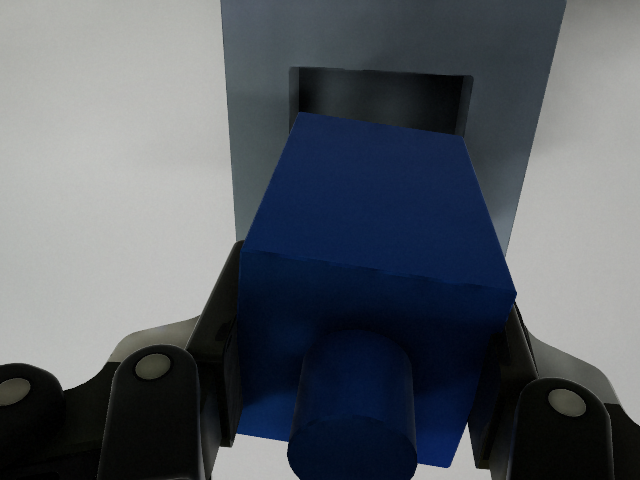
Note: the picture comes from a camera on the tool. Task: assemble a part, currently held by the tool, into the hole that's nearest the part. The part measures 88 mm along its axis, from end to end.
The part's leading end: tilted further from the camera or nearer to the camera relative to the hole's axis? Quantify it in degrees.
further, 0.4°
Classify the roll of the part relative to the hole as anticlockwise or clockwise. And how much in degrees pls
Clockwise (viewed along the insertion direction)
clockwise, 5.6°
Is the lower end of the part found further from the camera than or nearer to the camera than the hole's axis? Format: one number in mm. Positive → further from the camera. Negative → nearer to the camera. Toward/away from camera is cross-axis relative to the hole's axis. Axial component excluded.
7
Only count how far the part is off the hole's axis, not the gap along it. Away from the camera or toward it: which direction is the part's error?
Away from the camera.
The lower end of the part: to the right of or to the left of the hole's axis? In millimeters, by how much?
left, 1 mm
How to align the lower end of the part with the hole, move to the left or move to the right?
right
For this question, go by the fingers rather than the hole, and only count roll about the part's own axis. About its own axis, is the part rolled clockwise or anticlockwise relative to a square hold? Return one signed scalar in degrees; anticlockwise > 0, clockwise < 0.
-6.0
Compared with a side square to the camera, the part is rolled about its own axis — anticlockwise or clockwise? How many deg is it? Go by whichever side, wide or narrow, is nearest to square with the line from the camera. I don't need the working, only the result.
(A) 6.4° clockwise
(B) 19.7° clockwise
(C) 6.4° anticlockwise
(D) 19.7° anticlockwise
A
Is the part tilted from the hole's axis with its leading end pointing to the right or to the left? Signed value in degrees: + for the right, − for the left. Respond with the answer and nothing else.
-1.0
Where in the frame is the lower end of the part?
(366, 197)
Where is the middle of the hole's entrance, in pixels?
(373, 156)
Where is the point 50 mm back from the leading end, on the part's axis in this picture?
(360, 304)
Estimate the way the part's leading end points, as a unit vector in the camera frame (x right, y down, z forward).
[0.10, -0.51, 0.85]
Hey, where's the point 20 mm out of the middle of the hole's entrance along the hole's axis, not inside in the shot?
(370, 185)
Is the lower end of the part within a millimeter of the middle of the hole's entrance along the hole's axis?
no
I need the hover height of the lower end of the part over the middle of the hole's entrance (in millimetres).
14 mm
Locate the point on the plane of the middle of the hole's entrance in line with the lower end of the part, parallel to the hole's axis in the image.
(369, 176)
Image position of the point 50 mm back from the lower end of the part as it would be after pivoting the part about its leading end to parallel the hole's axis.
(356, 304)
